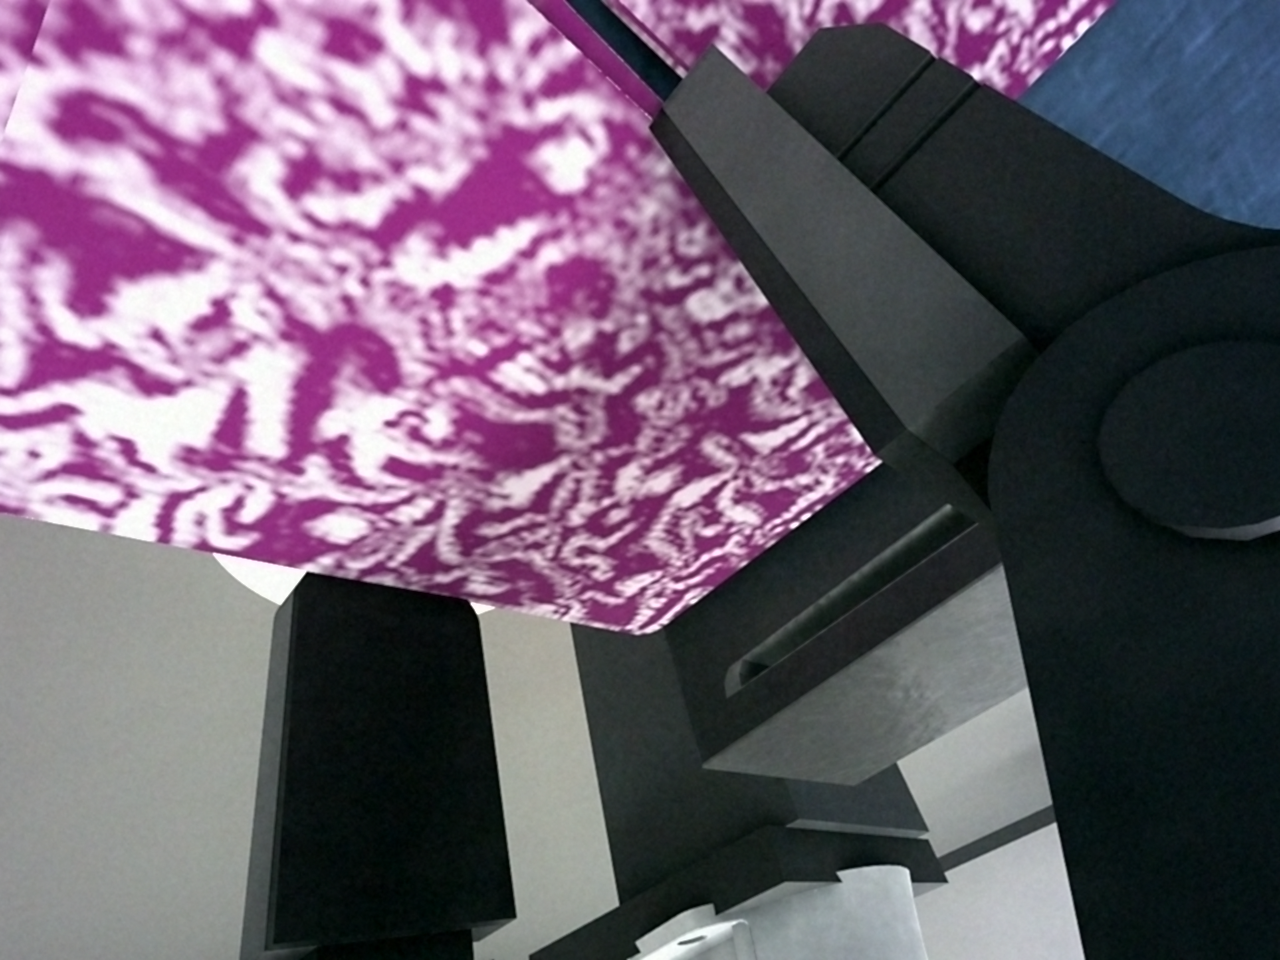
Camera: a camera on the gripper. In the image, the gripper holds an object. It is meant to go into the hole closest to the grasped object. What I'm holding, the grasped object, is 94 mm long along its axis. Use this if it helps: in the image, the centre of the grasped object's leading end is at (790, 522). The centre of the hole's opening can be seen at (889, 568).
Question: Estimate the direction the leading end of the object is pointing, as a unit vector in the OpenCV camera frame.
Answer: [0.70, 0.26, 0.66]

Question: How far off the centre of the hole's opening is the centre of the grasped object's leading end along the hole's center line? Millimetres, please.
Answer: 9 mm

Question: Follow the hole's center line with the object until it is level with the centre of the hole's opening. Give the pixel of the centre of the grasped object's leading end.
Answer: (827, 538)

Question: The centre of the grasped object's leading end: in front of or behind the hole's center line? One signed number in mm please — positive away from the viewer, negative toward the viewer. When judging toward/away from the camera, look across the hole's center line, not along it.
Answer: 12

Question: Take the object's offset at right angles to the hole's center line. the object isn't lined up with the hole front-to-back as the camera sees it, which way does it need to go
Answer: forward, toward the camera

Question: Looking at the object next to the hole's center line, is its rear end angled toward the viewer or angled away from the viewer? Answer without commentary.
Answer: Toward

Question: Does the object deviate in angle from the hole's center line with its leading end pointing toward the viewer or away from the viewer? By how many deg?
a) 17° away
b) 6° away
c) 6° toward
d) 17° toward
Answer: b

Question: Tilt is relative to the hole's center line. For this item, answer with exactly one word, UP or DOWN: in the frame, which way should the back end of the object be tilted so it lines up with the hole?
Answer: UP

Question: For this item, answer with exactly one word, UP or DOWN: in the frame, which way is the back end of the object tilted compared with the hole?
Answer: DOWN
